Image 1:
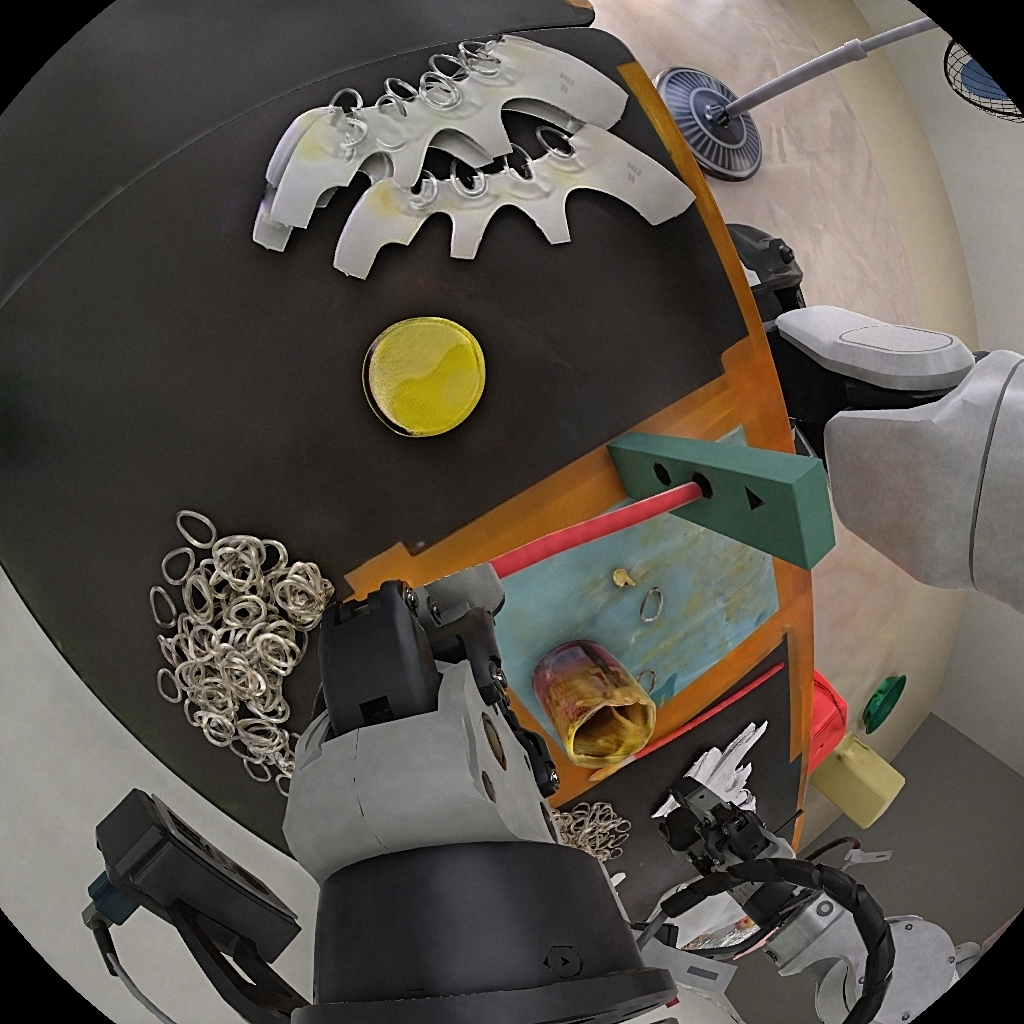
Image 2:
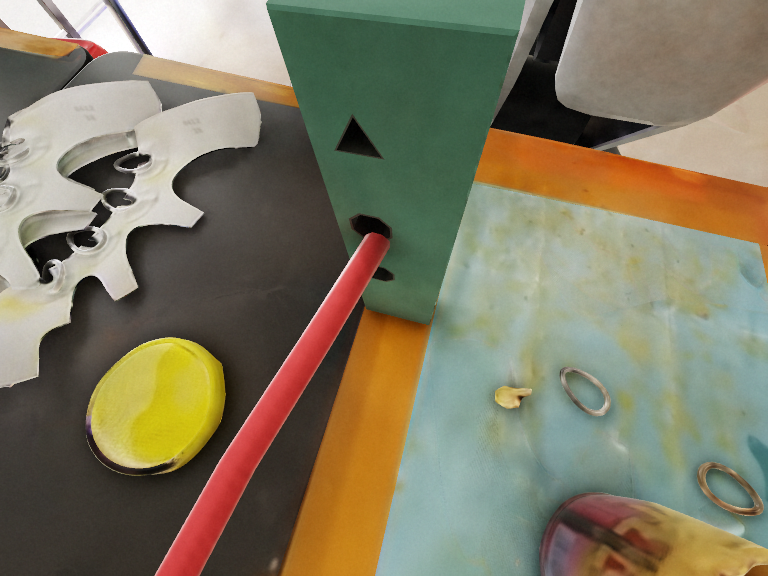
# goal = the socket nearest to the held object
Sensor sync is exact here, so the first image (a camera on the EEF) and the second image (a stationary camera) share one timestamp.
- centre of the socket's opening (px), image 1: [702, 485]
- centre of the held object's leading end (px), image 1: [696, 489]
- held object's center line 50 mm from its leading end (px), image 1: [609, 531]
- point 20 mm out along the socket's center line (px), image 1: [670, 506]
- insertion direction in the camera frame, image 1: [0.86, -0.50, 0.11]
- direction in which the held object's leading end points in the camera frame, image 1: [0.91, -0.38, 0.17]
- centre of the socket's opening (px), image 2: [371, 228]
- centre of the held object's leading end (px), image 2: [378, 240]
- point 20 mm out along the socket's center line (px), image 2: [352, 282]
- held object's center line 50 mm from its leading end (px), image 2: [305, 377]
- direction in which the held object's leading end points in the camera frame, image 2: [0.41, -0.84, 0.35]
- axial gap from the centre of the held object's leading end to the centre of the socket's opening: 1.1 mm
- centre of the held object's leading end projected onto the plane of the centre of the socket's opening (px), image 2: [379, 237]
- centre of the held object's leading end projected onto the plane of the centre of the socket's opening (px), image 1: [698, 488]
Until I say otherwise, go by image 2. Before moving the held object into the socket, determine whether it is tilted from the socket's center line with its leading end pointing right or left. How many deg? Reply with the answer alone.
right, 8°
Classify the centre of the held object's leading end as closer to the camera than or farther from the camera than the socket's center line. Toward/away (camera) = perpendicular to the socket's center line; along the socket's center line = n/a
farther
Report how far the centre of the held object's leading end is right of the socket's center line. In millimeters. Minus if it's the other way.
3.6
